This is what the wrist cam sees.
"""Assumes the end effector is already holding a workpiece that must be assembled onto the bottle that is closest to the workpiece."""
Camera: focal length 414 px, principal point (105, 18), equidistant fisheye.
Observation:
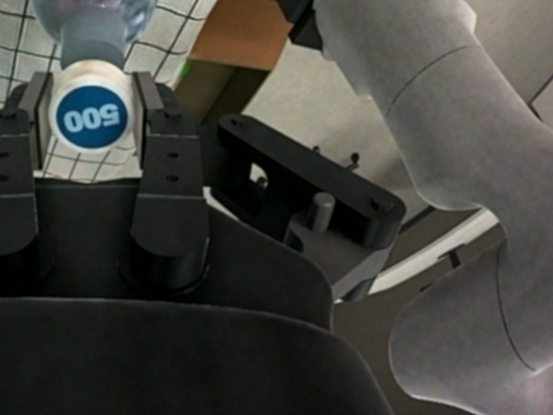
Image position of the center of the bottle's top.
(92, 63)

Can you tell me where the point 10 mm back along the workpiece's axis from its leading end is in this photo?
(92, 109)

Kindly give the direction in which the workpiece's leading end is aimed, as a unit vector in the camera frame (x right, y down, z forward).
[-0.02, -0.22, 0.98]

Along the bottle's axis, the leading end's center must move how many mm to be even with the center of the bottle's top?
9.6 mm

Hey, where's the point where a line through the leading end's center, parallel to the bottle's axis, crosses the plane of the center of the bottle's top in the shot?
(92, 79)

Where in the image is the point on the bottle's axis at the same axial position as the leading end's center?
(92, 82)

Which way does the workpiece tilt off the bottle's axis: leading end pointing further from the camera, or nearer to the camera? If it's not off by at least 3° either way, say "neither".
further

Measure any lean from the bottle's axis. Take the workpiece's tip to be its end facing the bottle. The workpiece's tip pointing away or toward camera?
away

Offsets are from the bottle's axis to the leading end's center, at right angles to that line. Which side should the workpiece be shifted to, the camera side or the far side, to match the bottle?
The camera side, 9.2 mm.
